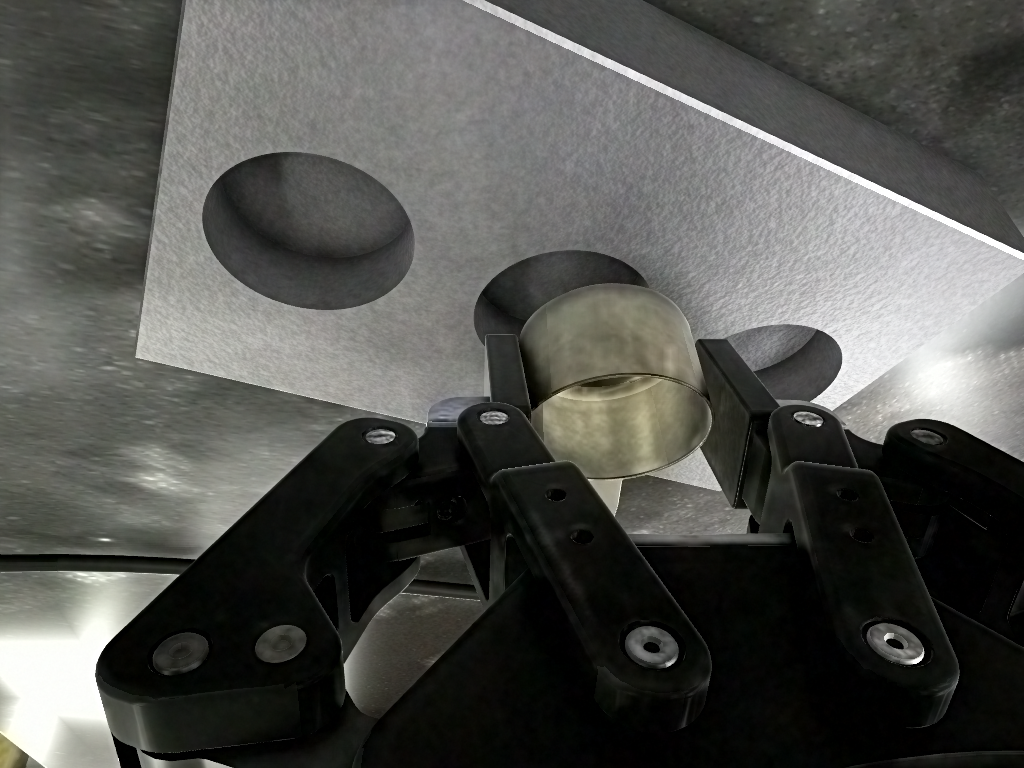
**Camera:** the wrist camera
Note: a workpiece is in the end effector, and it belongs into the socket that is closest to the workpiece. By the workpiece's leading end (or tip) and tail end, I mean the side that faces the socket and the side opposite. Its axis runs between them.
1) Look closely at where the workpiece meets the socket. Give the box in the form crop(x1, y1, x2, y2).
crop(360, 140, 810, 590)
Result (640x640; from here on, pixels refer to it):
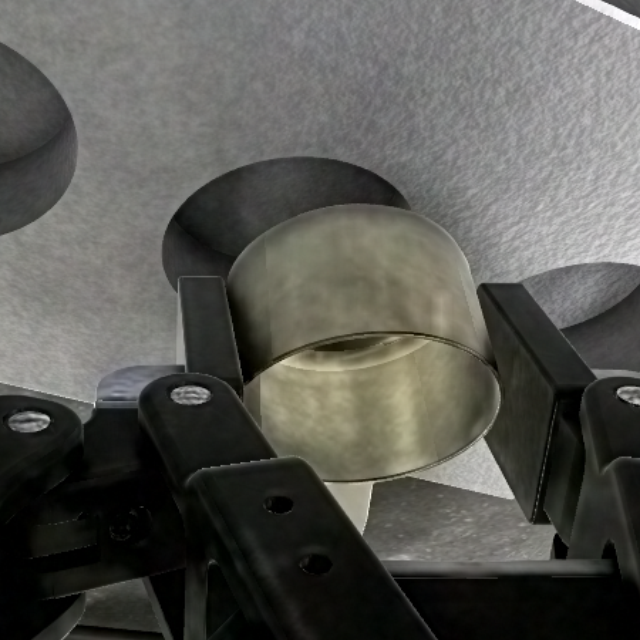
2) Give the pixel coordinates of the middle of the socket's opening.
(289,252)
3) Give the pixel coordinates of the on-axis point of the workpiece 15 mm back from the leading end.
(353,349)
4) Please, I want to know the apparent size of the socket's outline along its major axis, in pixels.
257
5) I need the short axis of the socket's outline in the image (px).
172
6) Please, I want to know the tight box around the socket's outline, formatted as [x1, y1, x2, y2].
[161, 156, 416, 330]
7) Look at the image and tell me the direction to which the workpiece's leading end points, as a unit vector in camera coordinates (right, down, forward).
[-0.04, -0.80, 0.59]
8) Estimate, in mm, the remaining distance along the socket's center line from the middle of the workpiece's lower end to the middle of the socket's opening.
3.3 mm
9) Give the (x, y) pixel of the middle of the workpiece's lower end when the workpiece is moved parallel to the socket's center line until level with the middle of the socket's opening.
(340,260)
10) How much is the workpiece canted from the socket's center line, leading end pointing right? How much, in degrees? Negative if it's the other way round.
0
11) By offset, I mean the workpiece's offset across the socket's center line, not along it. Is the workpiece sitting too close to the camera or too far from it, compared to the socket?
Too far
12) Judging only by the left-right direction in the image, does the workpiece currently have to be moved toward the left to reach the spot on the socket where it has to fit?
Yes
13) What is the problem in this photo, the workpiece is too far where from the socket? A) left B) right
B
